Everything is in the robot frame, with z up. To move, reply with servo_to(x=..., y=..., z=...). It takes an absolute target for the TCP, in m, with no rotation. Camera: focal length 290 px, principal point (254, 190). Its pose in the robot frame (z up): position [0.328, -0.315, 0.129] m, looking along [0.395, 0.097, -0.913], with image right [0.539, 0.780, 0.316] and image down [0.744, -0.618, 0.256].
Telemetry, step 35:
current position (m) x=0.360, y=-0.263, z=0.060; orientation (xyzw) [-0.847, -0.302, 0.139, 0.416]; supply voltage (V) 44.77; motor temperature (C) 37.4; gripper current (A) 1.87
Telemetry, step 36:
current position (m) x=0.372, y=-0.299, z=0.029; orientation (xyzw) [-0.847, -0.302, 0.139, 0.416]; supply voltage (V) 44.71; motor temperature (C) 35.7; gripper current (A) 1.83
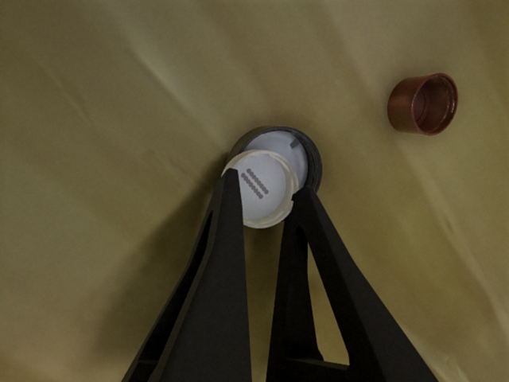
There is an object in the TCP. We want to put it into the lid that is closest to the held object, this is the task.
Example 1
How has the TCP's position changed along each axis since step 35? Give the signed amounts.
x=0.012, y=-0.036, z=-0.031

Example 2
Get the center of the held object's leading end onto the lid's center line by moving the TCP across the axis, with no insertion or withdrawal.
servo_to(x=0.377, y=-0.287, z=0.029)
